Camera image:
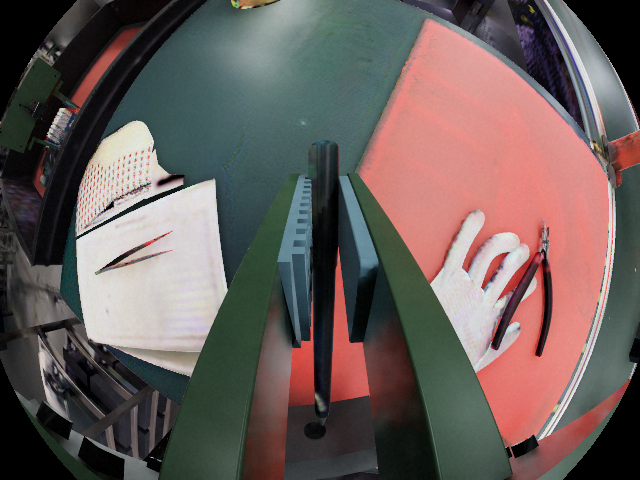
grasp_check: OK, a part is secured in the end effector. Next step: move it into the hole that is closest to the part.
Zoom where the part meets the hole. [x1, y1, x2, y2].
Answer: [280, 370, 380, 470]
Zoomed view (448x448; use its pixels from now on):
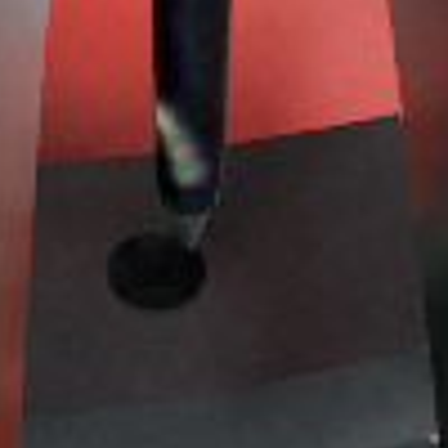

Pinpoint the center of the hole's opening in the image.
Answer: (155,271)

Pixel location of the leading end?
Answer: (188,245)

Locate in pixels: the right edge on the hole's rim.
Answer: (206,270)

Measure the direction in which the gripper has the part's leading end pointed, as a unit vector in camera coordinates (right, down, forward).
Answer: [0.00, 0.97, 0.26]

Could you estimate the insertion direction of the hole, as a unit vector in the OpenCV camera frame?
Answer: [0.00, 0.97, 0.25]

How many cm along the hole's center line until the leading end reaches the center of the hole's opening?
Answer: 0.27 cm

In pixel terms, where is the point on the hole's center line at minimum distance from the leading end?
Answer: (155,261)

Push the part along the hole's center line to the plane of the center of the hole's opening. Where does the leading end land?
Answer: (188,255)

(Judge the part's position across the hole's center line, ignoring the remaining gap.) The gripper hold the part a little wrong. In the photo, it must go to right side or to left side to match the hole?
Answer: Left side

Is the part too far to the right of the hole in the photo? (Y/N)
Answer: Y

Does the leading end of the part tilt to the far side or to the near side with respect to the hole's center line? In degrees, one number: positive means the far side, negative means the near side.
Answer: 1

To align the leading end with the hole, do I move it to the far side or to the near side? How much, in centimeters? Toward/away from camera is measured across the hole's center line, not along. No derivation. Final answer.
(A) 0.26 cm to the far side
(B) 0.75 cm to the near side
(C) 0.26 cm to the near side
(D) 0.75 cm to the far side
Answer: C

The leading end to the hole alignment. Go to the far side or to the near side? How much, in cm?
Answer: near side, 0.26 cm
